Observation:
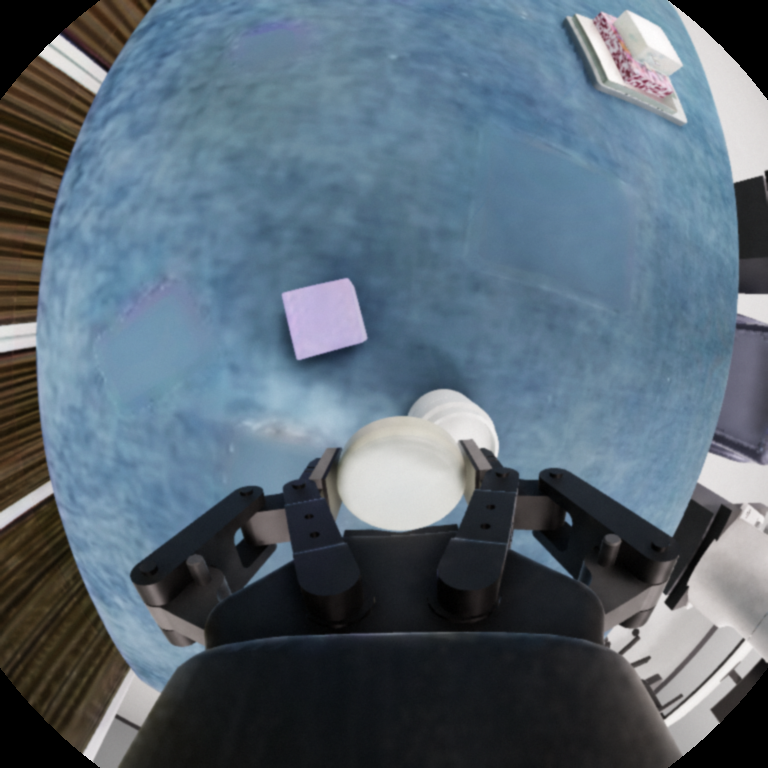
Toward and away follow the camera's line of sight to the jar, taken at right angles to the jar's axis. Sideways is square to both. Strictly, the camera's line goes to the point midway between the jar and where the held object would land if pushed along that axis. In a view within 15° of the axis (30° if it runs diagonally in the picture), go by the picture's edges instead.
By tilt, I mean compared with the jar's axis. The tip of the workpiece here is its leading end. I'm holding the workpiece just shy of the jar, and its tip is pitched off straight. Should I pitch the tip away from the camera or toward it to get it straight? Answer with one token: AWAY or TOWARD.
AWAY
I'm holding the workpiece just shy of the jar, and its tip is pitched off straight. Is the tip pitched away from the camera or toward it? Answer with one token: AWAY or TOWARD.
TOWARD
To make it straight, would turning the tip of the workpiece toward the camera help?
No
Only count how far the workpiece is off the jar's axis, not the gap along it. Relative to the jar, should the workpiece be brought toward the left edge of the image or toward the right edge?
It should be brought toward the right edge.
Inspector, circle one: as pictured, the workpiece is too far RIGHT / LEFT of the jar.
Left
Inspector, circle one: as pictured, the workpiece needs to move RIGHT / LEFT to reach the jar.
Right
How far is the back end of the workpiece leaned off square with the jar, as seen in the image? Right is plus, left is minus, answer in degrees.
-6.6°
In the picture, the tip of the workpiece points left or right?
right
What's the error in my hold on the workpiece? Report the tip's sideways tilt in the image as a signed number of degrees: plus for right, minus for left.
6.6°
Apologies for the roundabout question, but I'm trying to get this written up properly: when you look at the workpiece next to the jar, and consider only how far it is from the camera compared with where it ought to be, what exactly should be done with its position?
Move it farther from the camera
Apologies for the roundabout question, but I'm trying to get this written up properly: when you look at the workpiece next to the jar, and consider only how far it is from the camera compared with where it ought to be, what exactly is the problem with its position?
It's too close to the camera
